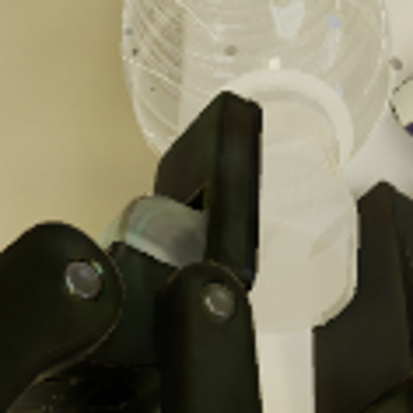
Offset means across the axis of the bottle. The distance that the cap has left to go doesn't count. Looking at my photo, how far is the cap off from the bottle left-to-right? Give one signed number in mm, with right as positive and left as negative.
-2.2 mm
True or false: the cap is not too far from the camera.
True
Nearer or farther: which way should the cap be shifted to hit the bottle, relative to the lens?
Farther
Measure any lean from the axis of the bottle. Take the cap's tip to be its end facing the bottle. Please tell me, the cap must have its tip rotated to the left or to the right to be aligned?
To the left.
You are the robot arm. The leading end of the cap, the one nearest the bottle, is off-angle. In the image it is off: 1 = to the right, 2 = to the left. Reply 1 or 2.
1
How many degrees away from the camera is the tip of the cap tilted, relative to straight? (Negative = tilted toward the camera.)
-11°
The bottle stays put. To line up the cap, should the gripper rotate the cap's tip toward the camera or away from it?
Rotate the tip 11° away from the camera.
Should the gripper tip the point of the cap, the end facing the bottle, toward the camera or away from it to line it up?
Away from it
